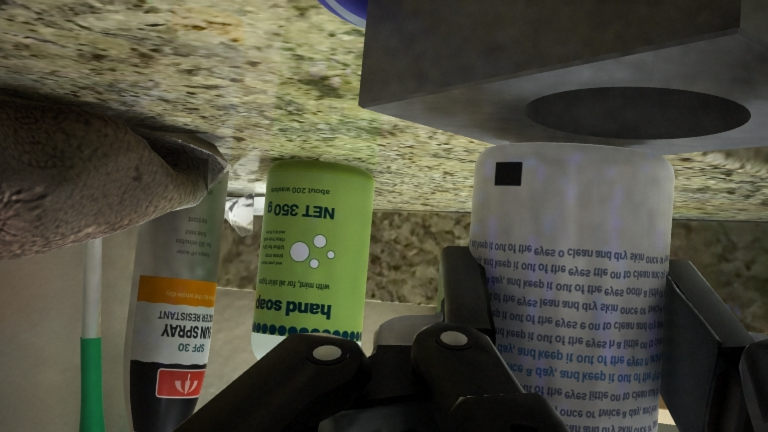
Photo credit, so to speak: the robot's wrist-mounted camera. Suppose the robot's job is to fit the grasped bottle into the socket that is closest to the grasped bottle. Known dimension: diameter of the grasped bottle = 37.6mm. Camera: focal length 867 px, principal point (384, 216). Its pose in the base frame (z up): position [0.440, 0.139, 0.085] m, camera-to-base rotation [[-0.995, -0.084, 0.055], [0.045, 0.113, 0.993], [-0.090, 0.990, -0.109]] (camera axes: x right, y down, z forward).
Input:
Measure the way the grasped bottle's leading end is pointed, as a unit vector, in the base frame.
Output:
[0.01, -0.10, -1.00]
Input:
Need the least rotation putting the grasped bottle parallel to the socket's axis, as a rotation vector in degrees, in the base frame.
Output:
[6, 1, 0]
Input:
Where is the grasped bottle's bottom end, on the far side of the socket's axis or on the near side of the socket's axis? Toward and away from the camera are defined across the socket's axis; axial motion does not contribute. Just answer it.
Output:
far side
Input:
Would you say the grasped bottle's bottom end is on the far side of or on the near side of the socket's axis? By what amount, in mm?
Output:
12.6 mm to the far side
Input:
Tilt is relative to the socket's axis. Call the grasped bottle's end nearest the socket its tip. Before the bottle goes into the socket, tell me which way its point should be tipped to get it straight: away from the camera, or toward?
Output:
Away
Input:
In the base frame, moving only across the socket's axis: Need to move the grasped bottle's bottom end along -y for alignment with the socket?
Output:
yes
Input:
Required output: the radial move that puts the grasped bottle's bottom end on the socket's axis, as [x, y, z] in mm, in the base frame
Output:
[-7.7, -14.3, 0.0]
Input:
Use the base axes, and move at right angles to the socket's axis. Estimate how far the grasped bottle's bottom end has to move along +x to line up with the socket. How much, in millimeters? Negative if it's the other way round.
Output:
-7.7
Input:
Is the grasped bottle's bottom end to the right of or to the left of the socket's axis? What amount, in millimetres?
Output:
10.2 mm left
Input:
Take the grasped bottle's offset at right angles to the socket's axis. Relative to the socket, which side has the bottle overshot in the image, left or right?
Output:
Left
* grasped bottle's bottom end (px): (573, 151)
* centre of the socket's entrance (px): (633, 116)
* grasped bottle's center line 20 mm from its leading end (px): (566, 255)
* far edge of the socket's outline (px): (628, 139)
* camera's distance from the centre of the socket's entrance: 16.0 cm
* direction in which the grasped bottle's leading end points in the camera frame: [0.07, -1.00, 0.01]
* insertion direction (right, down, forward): [0.09, -0.99, 0.11]
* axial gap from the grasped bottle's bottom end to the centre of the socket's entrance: 4.3 mm
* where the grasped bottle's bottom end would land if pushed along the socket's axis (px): (575, 129)
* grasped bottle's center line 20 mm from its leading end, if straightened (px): (566, 254)
